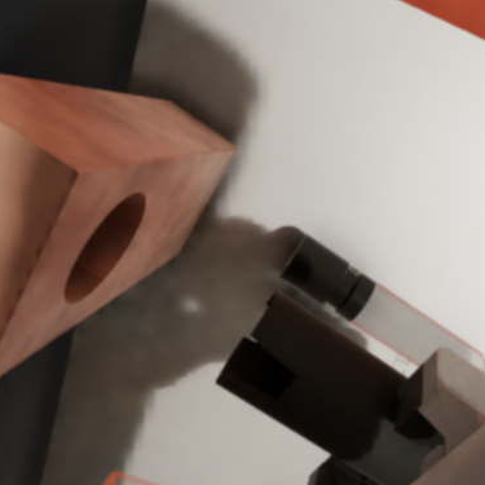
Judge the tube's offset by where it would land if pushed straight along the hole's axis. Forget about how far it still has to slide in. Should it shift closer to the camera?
Yes
